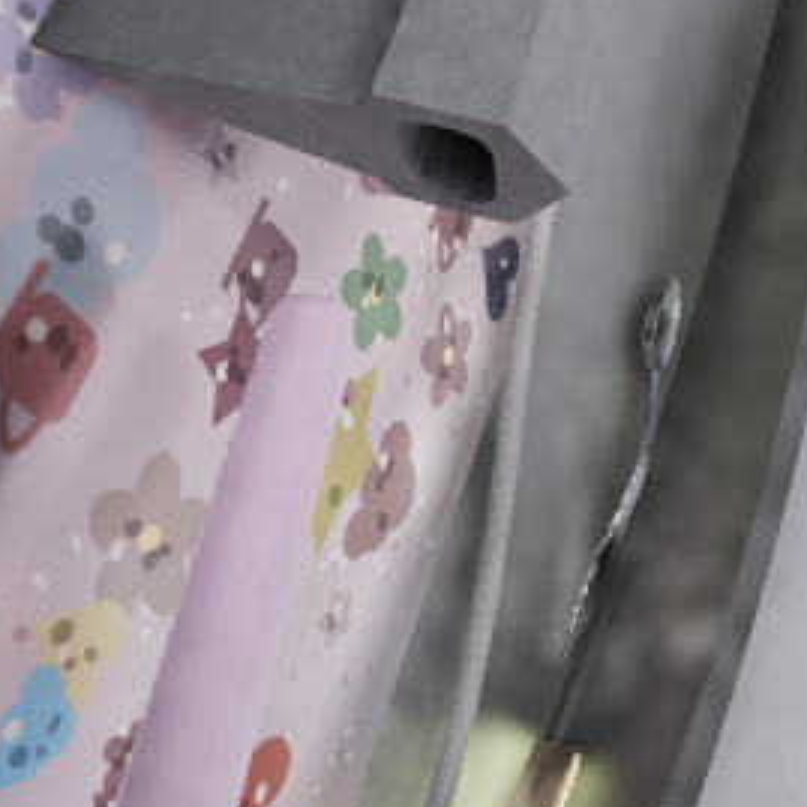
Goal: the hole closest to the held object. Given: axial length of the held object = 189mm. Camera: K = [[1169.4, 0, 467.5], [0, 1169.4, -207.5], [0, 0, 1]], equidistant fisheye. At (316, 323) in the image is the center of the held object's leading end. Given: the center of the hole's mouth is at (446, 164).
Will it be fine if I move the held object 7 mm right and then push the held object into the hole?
Not yet. Swing the held object's tail end 4° left and 19° to the far side, pivoting on its leading end. Then make that move, and slide it straight in.
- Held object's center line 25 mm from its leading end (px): (258, 517)
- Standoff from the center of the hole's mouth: 24 mm
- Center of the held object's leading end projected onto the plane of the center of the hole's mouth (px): (386, 144)
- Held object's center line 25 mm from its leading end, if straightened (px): (234, 530)
